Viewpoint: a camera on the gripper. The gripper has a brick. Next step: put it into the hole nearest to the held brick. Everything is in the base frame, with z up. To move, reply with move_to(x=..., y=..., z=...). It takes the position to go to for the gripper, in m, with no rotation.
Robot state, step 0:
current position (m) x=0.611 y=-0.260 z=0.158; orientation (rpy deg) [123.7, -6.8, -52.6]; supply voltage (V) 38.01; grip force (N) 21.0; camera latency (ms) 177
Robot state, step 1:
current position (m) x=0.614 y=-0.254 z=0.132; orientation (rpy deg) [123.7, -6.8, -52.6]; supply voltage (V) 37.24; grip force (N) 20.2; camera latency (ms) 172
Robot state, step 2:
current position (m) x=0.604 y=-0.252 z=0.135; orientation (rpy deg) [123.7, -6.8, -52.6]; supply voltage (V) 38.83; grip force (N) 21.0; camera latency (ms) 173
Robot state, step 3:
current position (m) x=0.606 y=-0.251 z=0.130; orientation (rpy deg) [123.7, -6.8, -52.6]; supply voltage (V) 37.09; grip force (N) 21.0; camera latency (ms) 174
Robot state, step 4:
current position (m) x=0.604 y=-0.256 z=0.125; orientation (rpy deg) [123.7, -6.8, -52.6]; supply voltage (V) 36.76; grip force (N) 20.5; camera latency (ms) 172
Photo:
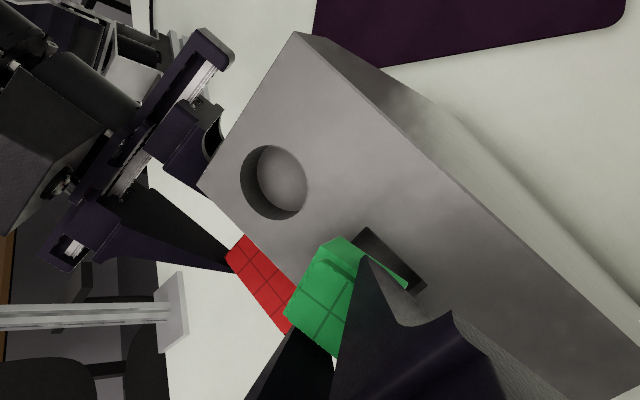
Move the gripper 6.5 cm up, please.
move_to(x=0.604, y=-0.256, z=0.190)
